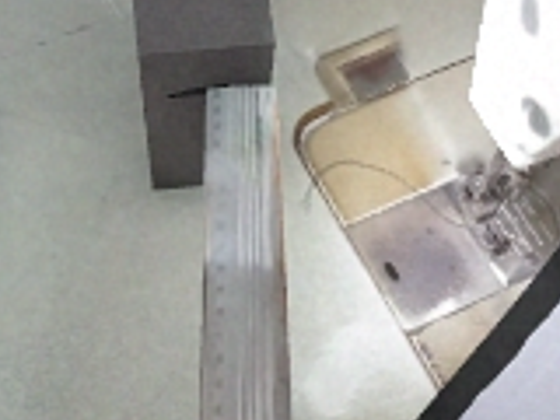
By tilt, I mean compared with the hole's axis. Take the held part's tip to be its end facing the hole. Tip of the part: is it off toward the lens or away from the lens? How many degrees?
Away from the lens, 13°

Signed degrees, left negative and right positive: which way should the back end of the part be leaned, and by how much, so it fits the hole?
+5°

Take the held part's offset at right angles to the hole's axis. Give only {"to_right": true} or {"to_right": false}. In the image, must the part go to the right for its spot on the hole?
{"to_right": false}
